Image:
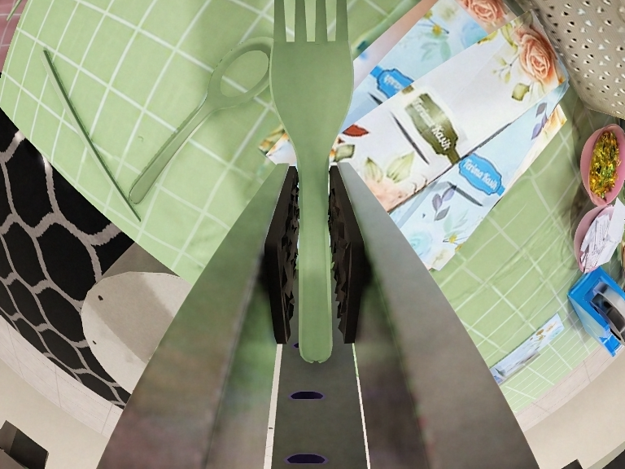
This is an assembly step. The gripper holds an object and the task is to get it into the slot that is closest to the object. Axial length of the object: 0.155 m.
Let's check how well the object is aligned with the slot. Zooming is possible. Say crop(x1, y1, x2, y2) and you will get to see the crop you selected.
crop(220, 270, 390, 440)
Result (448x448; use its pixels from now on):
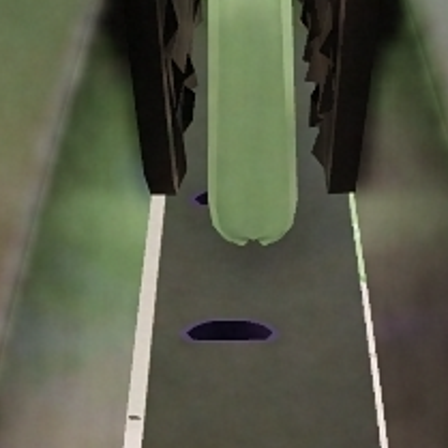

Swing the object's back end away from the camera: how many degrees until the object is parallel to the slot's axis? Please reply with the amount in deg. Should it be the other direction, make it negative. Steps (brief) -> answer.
If it were straight, the object would be seen about 37° from end-on
It's seen about 36° from end-on
Its back end leans 37 - 36 = 1° closer to the camera, so its leading end points farther from the camera
Answer: 1

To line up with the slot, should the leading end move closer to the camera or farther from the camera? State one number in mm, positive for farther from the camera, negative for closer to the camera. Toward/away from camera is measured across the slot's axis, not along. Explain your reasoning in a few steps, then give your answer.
Leading end at (252, 240), slot at (229, 330)
Gap along the axis ≈ 16.2 mm
Pushed straight in, it lands at (253, 288)
Its miss has a component of 41.4 px farther from the camera
Scale that way ≈ 4.18 px/mm
Offset = 41.4 / 4.18 = 9.9 mm
Answer: -9.9

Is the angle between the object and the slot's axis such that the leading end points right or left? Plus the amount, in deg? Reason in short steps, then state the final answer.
Leading end at (252, 240)
50 mm back along its center line: (251, 27)
If it were straight, that would be at (249, 24)
The difference has a component of 1.0 px right
At about 7.08 px/mm, that's 1.0 / 7.08 = 0.1 mm
Its back end leans asin(0.1 / 50) = 0° that way
Answer: 0°

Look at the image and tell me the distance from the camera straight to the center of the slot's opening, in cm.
15.0 cm

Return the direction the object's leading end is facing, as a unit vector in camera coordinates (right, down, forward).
[0.01, 0.88, 0.47]

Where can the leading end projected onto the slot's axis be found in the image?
(226, 285)
